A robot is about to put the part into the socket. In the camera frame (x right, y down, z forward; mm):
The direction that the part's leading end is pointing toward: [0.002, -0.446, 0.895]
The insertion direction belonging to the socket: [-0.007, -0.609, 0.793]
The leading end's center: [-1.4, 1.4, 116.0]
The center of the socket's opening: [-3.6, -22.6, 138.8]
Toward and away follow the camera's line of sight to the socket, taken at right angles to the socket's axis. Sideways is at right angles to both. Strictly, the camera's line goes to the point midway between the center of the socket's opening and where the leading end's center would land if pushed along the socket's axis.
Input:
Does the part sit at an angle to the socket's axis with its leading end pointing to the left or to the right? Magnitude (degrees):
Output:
right, 1°
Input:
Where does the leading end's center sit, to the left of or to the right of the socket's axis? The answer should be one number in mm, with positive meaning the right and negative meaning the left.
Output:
2
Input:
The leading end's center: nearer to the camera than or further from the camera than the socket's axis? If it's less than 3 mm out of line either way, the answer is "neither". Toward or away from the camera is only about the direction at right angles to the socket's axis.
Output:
further
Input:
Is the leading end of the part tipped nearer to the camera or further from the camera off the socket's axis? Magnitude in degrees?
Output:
further, 11°
